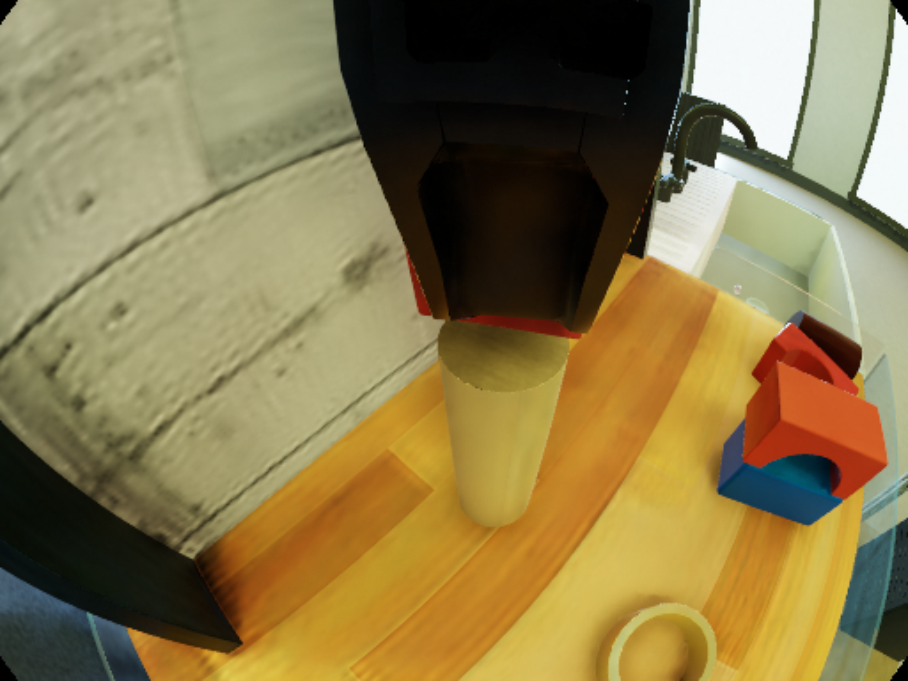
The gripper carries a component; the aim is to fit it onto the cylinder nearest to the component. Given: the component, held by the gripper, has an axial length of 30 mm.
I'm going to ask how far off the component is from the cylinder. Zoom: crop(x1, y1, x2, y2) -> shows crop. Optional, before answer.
crop(380, 160, 680, 460)
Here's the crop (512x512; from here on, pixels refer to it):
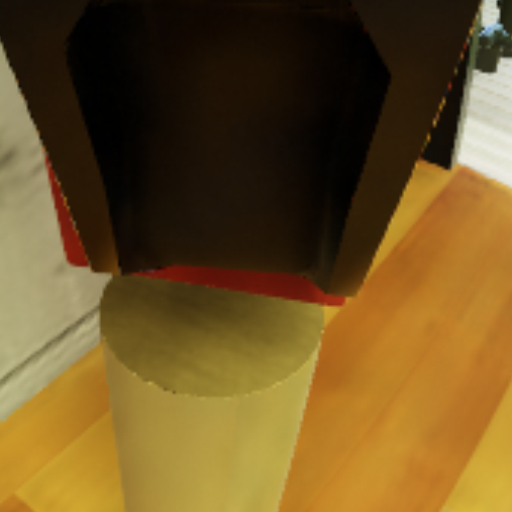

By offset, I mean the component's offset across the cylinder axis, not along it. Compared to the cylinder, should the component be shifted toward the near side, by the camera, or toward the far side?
Toward the near side, 3.2 mm.

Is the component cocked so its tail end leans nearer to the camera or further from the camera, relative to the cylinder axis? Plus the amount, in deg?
1 degree nearer

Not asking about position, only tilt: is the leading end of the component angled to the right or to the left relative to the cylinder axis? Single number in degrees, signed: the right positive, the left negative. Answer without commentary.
+2

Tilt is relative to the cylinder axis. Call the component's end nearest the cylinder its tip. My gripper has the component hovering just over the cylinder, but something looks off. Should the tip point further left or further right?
Further left.
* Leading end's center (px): (228, 203)
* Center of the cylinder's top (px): (211, 306)
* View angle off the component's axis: 53 degrees
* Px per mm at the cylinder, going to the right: 7.8

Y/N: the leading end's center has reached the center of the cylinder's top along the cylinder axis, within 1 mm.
No
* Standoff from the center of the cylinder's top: 14.0 mm
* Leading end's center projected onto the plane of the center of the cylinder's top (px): (224, 289)
